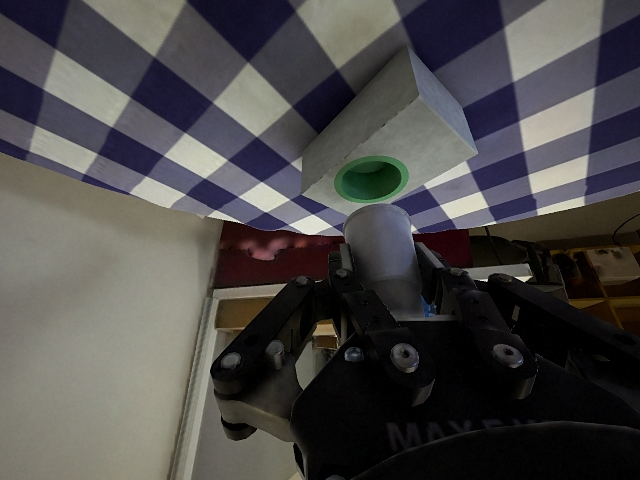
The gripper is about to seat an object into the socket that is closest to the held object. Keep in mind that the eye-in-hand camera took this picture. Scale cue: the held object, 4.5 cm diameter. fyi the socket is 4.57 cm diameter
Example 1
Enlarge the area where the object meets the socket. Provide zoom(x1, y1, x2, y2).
zoom(190, 110, 470, 390)
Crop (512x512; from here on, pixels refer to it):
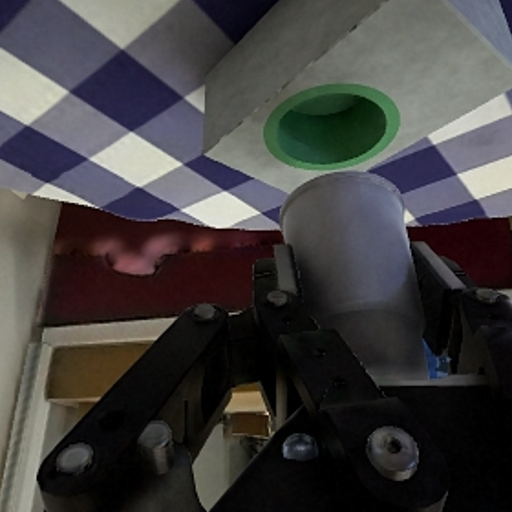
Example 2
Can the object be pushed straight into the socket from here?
Not yet. Tilt the object's back end 2° left and 12° to the far side, pivoting on its leading end. Move the object 0.7 mm left and 5.6 mm to the far side. Then slide it straight in.
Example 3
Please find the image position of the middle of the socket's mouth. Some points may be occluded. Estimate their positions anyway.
(330, 132)
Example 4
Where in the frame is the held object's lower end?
(340, 215)
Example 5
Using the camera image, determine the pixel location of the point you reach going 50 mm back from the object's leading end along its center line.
(360, 339)
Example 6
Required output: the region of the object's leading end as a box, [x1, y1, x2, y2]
[279, 170, 403, 251]
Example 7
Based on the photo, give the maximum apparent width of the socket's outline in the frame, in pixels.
112 px
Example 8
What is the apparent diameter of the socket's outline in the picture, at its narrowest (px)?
69 px
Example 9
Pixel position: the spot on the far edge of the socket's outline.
(333, 163)
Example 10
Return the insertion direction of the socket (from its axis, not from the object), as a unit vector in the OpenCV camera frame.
[0.01, -0.89, 0.45]
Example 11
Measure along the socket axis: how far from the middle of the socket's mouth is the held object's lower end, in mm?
42.8 mm
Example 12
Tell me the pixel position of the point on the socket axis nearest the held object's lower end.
(339, 222)
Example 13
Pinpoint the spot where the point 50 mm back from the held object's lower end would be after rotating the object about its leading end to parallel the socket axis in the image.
(354, 351)
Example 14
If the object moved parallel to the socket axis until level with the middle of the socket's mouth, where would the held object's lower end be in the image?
(331, 123)
